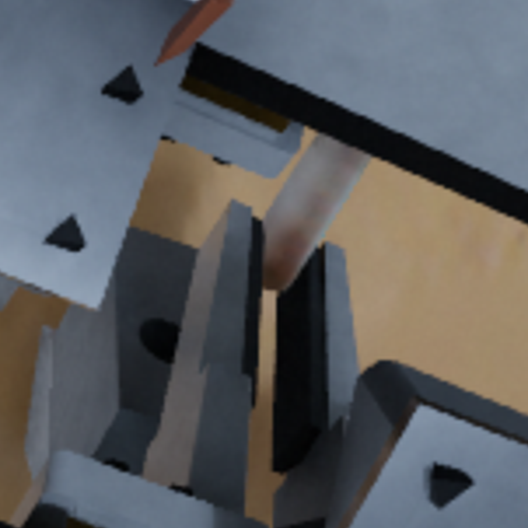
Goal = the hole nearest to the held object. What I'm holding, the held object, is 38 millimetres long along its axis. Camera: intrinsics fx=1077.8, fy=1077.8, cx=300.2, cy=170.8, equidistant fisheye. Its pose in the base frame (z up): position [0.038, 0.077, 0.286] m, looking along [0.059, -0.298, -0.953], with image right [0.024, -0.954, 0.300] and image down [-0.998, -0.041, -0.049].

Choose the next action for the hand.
Swing the held object's tail end 6.9° towards the camera, pivoting on its leading end. Move the held object 9 mm left. Then push it straight in.
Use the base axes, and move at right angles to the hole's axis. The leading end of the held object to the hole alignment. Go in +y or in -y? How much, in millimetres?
+y, 7 mm
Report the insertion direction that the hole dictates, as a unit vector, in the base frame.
[-0.77, 0.29, -0.57]
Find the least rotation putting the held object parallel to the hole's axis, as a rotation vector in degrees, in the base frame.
[-4, -5, 2]
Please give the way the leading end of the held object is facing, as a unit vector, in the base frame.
[-0.80, 0.36, -0.47]
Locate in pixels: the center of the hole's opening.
[168, 342]
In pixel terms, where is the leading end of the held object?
[261, 277]
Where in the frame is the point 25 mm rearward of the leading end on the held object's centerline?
[333, 163]
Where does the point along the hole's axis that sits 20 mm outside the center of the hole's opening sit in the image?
[214, 263]
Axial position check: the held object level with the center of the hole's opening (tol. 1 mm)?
No
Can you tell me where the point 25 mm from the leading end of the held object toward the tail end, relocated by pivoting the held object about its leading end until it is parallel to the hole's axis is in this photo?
[328, 167]
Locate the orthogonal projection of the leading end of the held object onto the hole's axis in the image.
[220, 253]
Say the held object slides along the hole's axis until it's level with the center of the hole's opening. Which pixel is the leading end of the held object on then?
[207, 365]
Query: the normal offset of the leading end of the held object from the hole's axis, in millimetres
9 mm
